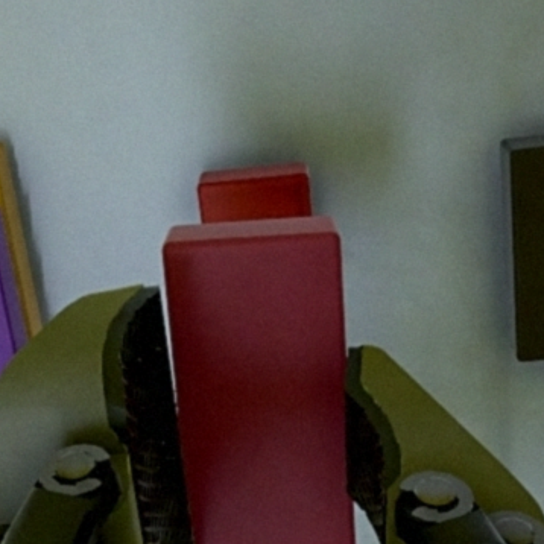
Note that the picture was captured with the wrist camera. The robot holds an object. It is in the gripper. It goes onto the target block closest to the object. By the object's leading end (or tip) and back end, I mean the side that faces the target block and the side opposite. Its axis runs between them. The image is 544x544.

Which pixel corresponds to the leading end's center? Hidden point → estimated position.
(262, 377)
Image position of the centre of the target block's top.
(263, 285)
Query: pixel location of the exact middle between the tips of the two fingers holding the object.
(260, 372)
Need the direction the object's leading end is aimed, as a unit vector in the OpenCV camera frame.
[0.06, -0.26, 0.96]
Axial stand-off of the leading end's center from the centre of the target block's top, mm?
83.7 mm
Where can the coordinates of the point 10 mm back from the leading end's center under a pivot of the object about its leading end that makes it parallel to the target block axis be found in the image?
(261, 405)
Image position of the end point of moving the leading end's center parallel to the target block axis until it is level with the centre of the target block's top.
(265, 226)
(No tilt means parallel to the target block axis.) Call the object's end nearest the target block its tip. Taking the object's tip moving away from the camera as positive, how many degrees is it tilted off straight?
5°
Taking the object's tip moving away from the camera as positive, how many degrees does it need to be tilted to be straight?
-5°
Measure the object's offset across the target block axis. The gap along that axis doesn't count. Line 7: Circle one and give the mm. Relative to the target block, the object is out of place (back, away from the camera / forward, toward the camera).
Forward, toward the camera, 16.7 mm
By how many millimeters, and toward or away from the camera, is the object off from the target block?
16.7 mm toward the camera.
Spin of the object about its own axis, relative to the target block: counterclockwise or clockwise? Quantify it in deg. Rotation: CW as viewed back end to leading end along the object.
2° clockwise
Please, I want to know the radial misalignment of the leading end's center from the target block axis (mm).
16.7
